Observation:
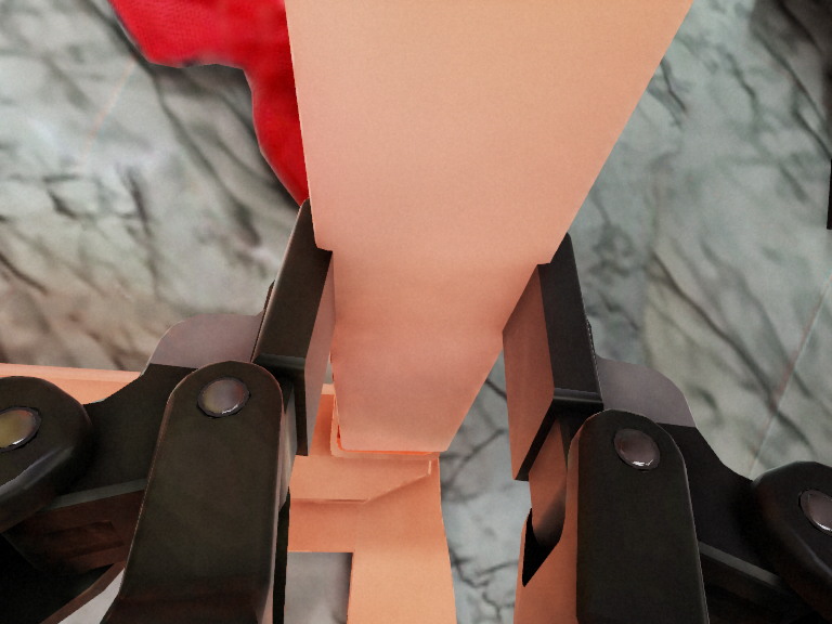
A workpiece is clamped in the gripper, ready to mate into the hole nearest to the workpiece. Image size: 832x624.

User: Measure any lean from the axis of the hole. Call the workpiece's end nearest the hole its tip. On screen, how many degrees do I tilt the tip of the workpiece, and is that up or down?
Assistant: 25°, up

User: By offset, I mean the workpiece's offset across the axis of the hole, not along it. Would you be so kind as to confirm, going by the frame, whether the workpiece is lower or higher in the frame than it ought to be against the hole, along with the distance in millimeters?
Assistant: Higher, 3.3 mm

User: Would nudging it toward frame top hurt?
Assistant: Yes

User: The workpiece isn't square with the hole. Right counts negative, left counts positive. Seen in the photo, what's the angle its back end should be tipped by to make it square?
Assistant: -5°

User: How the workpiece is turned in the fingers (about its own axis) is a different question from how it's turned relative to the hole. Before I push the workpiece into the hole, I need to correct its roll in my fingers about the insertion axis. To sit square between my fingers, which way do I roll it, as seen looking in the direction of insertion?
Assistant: Clockwise

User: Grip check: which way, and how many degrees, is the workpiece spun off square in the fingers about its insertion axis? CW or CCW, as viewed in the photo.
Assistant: CCW 6°

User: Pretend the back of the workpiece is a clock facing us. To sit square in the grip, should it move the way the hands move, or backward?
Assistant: It should move the way the hands move, 6°.
